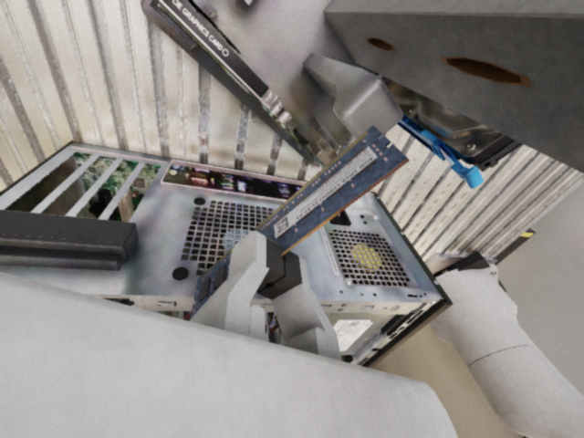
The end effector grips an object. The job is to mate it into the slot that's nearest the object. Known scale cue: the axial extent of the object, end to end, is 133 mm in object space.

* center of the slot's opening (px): (477, 68)
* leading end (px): (389, 140)
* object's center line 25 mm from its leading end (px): (337, 183)
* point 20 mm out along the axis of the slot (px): (422, 114)
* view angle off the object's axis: 86°
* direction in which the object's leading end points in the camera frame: [0.71, -0.58, -0.40]
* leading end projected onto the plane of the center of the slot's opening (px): (479, 64)
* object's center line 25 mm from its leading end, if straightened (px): (337, 183)
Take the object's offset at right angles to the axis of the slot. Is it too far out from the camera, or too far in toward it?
Too far in toward the camera, 2.4 mm.
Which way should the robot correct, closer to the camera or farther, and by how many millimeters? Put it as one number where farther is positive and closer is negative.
+2.4 mm
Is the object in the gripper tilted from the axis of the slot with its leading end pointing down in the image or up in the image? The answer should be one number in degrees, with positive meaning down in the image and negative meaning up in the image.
+1
